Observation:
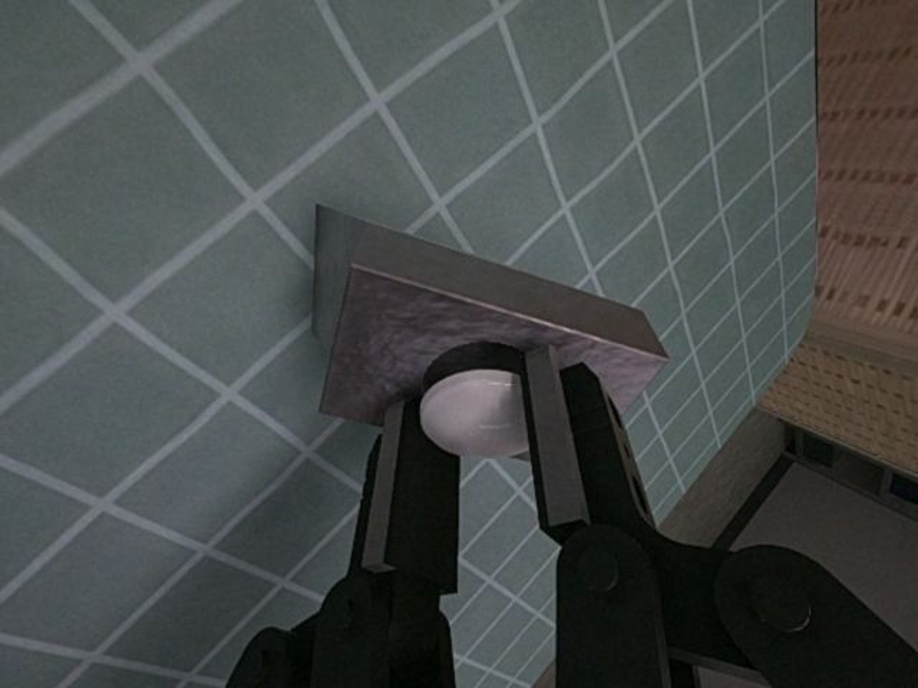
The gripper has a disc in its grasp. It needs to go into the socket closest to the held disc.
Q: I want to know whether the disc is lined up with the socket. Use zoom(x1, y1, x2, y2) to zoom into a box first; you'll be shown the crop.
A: zoom(320, 270, 570, 520)
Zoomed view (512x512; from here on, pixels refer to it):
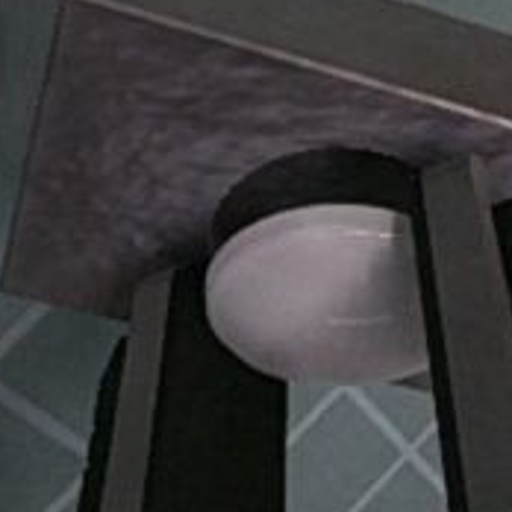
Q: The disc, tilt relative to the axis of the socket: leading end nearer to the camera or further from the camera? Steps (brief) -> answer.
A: If it were straight, the disc would be seen about 45° from end-on
It's seen about 51° from end-on
Its back end leans 51 - 45 = 6° further from the camera, so its leading end points nearer to the camera
Answer: Nearer
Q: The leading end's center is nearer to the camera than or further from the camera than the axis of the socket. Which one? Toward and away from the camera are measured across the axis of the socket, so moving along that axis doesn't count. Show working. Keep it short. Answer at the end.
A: Leading end at [339, 257], socket at [334, 246]
Gap along the axis ≈ 4.5 mm
Pushed straight in, it lands at [338, 230]
Its miss has a component of 16.0 px nearer to the camera
Scale that way ≈ 6.1 px/mm
Offset = 16.0 / 6.1 = 2.6 mm
Answer: Nearer
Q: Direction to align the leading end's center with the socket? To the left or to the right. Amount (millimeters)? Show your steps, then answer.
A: Leading end at [339, 257], socket at [334, 246]
Gap along the axis ≈ 4.5 mm
Pushed straight in, it lands at [338, 230]
Its miss has a component of 4.1 px to the right
Scale that way ≈ 8.43 px/mm
Offset = 4.1 / 8.43 = 0.5 mm
Answer: Left, 0.5 mm
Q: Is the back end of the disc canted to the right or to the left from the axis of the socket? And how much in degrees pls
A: Left, 2 degrees
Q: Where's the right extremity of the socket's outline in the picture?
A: [462, 241]
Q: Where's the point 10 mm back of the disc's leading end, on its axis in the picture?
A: [340, 330]
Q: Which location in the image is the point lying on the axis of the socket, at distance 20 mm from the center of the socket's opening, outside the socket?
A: [340, 382]
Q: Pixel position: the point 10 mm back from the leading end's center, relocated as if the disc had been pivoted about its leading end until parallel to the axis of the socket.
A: [342, 324]
